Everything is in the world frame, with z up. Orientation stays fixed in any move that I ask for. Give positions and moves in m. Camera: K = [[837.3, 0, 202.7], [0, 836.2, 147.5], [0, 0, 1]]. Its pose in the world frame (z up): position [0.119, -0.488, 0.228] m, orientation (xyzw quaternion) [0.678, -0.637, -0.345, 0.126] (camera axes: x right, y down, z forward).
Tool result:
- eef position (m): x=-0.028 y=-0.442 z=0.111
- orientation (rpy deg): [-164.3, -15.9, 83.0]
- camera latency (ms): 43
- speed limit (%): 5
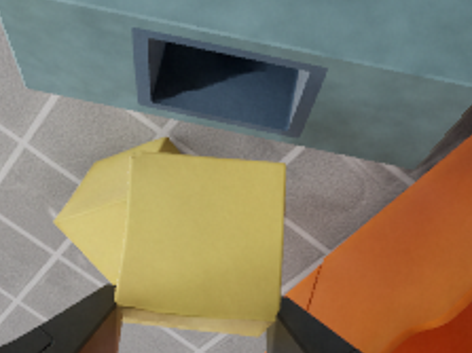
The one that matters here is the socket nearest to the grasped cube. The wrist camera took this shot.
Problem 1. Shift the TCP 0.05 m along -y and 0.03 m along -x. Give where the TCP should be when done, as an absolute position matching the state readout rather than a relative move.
x=-0.058 y=-0.492 z=0.111
